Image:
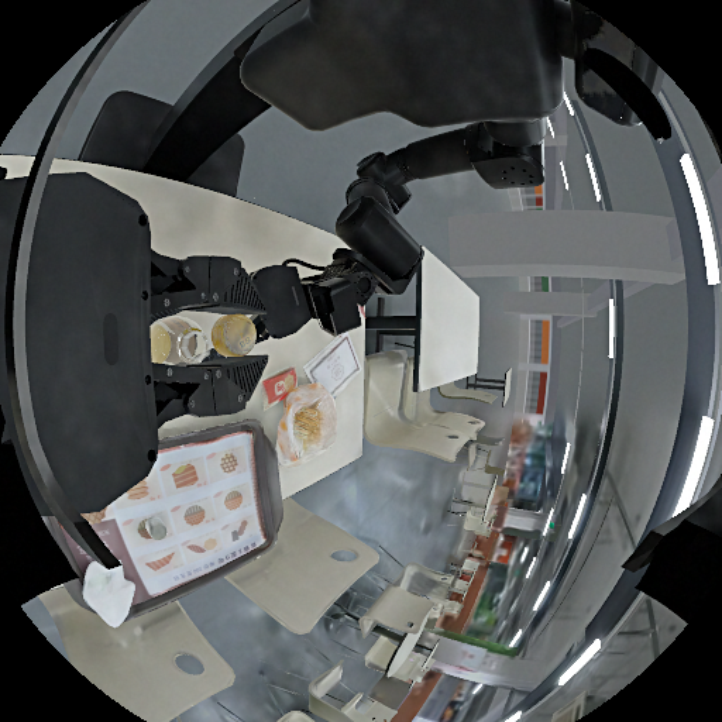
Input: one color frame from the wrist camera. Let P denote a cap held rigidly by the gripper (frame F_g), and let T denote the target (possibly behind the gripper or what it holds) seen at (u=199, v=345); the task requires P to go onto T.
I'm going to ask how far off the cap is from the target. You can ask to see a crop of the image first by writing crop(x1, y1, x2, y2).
crop(140, 250, 290, 400)
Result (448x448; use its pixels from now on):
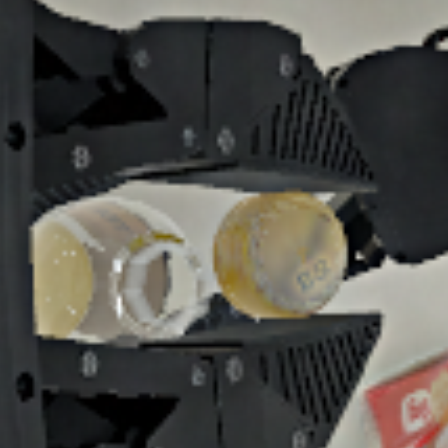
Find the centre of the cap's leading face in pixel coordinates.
[263, 256]
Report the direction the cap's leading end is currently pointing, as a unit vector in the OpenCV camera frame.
[-0.85, -0.04, 0.52]
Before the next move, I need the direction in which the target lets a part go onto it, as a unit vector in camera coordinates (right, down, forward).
[-0.83, -0.04, 0.55]
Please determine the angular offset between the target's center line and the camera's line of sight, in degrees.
24°
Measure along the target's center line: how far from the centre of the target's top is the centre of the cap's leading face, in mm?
Hard to tell at this size: about 33 to 60 mm. A closer look would help.
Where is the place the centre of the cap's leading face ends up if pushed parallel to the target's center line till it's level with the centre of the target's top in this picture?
[192, 260]
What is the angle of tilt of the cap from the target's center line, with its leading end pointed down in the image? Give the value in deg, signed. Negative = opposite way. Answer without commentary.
0
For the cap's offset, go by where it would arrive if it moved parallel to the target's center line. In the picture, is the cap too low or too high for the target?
It's too high in the picture.
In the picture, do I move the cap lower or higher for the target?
Move it lower in the picture.
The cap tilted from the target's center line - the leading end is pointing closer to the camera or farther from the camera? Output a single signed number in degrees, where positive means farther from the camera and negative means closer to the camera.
-2
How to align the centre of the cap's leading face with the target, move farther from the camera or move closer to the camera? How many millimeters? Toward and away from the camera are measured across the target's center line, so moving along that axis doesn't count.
Closer, 5.5 mm
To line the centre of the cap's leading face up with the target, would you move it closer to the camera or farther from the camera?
Closer
